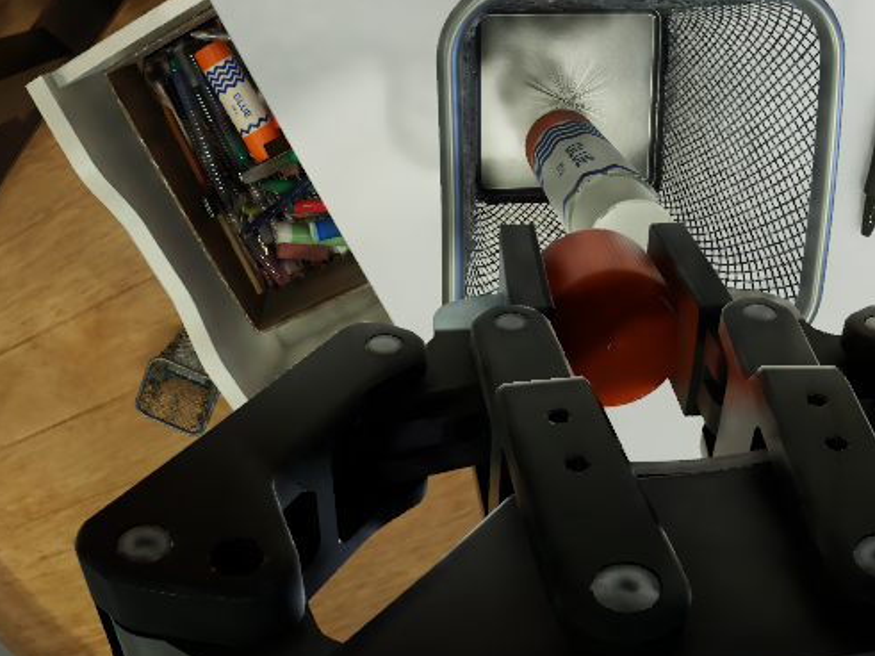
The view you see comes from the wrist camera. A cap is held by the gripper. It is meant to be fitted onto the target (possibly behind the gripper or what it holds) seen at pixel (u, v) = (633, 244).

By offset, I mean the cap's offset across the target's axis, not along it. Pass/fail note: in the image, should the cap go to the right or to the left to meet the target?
To the right
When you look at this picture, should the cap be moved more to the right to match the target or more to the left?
right
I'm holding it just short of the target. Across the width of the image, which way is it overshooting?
To the left.
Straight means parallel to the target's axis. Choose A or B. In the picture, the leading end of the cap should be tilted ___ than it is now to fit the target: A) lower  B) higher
B
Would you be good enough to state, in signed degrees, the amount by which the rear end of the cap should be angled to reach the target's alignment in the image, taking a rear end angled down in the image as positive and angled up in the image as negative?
+2°
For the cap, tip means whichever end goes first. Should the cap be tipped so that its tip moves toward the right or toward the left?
Its tip should move toward the left.
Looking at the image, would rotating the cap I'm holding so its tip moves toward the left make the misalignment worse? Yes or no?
No
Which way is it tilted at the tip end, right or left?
right
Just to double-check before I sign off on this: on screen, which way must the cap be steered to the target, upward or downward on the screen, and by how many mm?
Downward, 4.7 mm
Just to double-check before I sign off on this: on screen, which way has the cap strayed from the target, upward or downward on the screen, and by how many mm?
Upward, 4.7 mm
